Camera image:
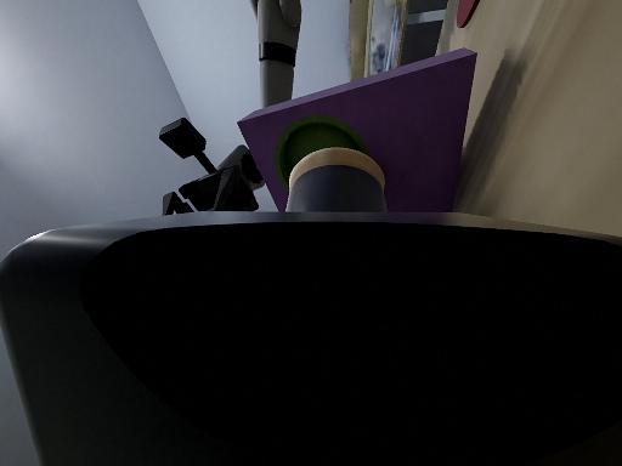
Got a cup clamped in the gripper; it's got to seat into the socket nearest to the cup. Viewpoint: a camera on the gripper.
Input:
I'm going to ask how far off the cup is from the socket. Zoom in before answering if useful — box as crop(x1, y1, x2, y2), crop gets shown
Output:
crop(190, 50, 430, 290)
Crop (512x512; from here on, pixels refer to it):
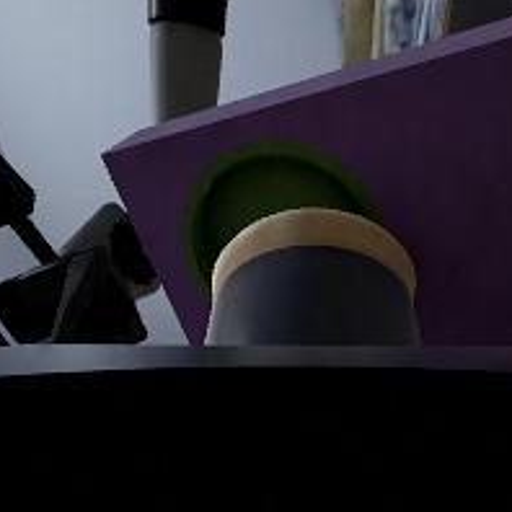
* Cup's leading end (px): (311, 289)
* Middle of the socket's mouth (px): (279, 256)
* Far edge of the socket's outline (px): (253, 325)
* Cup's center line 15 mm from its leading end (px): (310, 317)
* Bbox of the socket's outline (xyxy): [191, 154, 374, 333]
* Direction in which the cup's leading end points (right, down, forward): [0.08, -0.86, 0.50]
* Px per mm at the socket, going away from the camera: 2.0
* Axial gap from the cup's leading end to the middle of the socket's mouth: 16.8 mm
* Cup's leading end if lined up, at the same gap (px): (270, 275)
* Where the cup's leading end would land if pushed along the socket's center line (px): (318, 269)

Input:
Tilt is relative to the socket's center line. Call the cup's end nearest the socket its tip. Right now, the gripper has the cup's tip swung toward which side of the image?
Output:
Left

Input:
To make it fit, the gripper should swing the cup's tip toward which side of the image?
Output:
Right

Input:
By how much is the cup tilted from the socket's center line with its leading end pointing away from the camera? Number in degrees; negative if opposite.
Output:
-11.3
